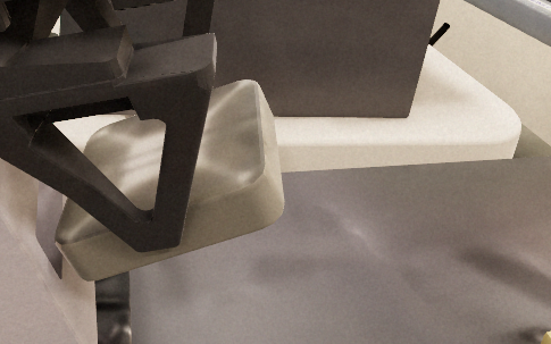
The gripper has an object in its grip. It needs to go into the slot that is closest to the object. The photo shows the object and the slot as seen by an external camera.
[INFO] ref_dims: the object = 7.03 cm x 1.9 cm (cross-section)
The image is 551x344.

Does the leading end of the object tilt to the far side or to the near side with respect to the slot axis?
far side
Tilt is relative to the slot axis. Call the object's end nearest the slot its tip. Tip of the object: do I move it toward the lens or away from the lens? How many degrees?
Toward the lens, 15°
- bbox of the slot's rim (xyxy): [35, 130, 63, 282]
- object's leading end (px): x=82, y=201
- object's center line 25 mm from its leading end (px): x=143, y=181
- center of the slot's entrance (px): x=51, y=198
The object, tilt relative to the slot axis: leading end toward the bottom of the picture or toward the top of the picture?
up
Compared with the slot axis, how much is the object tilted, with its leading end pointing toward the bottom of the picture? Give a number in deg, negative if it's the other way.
-3
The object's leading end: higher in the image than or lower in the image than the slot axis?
lower
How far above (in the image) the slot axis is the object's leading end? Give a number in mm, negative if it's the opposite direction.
-5.2
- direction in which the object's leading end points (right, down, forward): [-0.94, 0.32, 0.14]
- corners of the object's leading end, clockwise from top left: x=87, y=134, x=108, y=168, x=76, y=280, x=49, y=242
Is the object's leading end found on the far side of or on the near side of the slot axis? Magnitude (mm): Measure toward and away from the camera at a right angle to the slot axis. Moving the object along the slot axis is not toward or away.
4.5 mm to the near side
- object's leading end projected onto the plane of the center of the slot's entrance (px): x=53, y=212
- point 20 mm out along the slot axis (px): x=101, y=178
